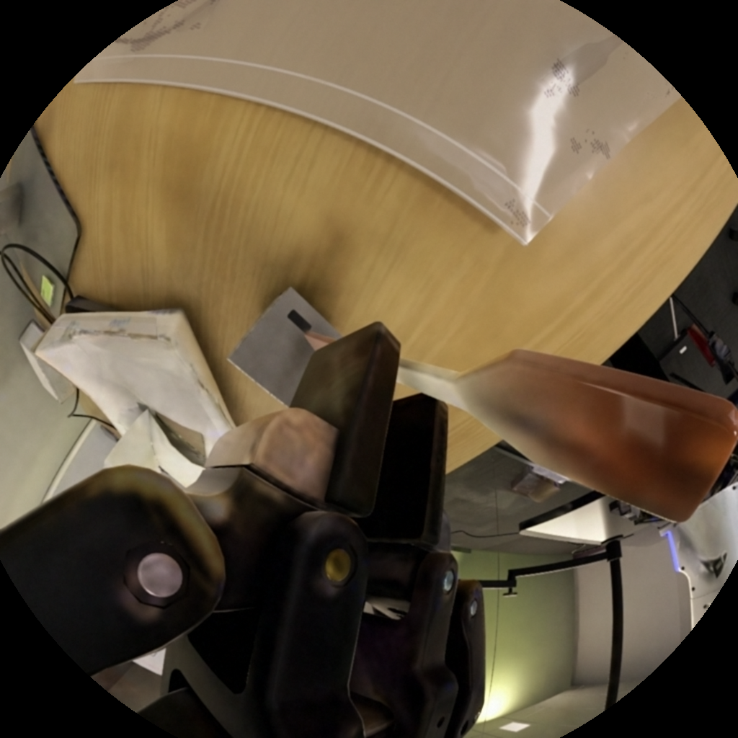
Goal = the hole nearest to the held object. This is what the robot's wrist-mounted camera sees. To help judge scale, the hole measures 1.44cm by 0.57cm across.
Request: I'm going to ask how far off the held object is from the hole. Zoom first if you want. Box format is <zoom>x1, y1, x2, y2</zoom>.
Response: <zoom>240, 290, 350, 400</zoom>
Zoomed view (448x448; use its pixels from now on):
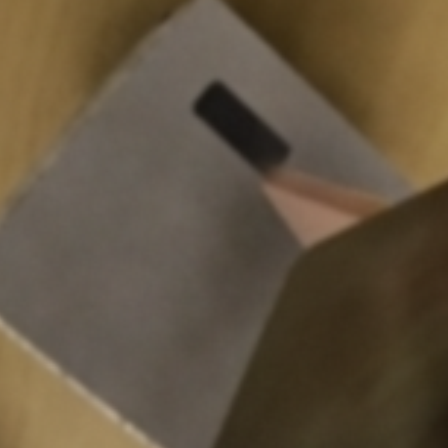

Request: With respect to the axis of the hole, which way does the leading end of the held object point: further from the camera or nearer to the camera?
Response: further

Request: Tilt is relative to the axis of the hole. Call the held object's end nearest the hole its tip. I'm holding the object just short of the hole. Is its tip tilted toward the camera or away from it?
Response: Away from the camera.

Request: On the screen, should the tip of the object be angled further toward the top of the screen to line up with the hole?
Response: No

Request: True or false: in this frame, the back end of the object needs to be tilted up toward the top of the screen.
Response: True

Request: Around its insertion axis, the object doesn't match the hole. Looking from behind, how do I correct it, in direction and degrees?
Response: Counter-clockwise by 11°

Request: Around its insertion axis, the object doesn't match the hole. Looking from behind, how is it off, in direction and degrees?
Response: Clockwise by 11°

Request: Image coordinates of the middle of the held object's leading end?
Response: [290, 208]

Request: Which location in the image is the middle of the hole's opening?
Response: [242, 129]

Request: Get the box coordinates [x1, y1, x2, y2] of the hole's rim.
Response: [187, 75, 295, 182]

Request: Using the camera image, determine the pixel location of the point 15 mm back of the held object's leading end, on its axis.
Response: [325, 220]

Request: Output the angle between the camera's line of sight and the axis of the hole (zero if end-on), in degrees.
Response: 18°

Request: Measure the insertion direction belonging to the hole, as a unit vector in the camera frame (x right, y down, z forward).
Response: [-0.51, -0.04, 0.86]

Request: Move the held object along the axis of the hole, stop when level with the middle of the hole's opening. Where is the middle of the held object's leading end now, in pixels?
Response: [270, 211]
